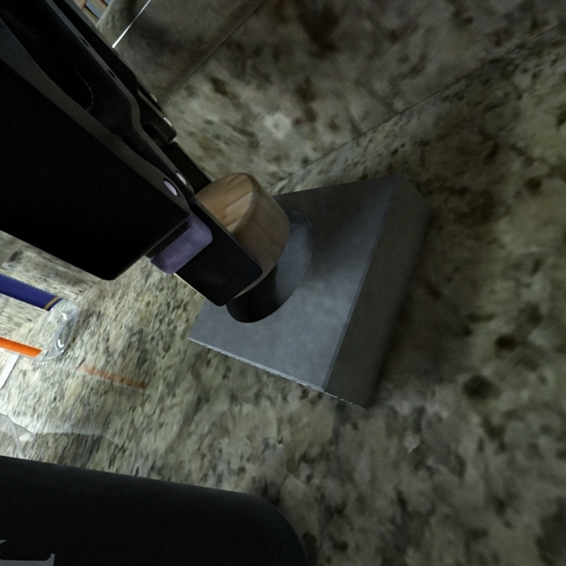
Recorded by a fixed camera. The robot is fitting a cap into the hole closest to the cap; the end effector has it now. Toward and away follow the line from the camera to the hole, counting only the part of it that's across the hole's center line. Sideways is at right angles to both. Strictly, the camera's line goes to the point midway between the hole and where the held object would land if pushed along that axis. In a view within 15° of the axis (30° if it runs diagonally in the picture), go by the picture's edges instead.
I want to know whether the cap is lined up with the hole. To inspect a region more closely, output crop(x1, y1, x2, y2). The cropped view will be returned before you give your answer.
crop(140, 150, 380, 390)
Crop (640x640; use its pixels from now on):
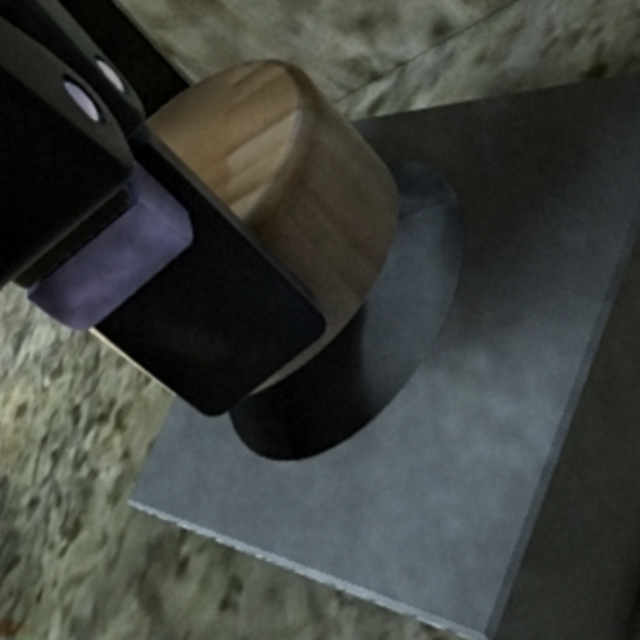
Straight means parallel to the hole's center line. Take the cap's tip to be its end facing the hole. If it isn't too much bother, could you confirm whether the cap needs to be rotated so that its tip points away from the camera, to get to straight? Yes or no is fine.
No
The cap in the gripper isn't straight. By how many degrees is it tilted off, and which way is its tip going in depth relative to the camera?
3°, tip away from the camera
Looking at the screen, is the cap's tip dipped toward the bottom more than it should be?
Yes
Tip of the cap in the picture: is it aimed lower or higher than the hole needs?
lower
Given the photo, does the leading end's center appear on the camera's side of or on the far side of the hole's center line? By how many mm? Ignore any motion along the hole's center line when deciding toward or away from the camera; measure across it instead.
Far side, 5 mm
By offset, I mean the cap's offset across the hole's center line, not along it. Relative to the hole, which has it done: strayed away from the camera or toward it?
away
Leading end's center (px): (272, 272)
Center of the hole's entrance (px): (334, 305)
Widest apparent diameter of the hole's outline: 334 px
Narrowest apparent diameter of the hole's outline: 184 px
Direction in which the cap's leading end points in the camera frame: [0.56, 0.54, 0.62]
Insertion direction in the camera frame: [0.68, 0.42, 0.59]
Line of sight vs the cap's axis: 59°
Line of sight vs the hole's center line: 57°
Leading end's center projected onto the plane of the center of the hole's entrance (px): (316, 300)
